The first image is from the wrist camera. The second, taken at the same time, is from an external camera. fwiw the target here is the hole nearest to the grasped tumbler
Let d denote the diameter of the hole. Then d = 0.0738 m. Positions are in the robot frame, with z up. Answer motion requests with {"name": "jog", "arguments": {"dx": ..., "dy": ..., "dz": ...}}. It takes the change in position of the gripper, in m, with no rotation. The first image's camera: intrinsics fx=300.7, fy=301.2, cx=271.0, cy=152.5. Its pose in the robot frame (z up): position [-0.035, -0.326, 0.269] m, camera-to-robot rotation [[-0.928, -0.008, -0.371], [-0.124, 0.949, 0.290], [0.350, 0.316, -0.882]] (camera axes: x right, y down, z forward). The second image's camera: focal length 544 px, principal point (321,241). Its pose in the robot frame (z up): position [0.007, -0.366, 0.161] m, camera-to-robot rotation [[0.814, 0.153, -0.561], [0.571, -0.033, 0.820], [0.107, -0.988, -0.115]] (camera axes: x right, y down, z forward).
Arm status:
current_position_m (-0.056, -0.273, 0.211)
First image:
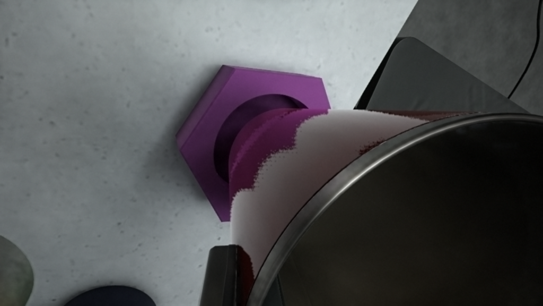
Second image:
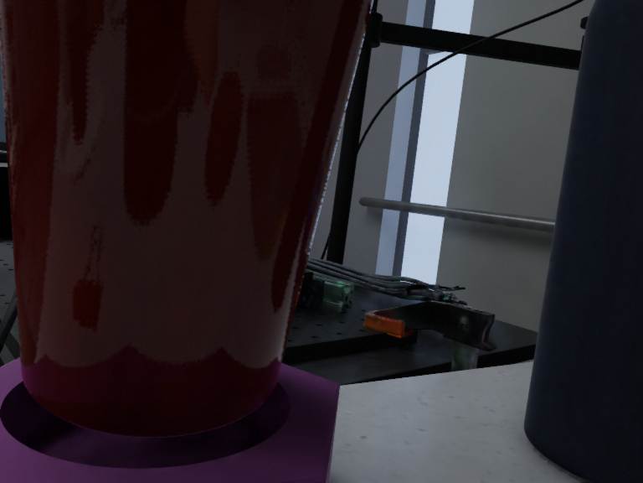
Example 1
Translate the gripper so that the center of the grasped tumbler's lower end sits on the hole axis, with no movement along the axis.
{"name": "jog", "arguments": {"dx": 0.006, "dy": -0.005, "dz": 0.000}}
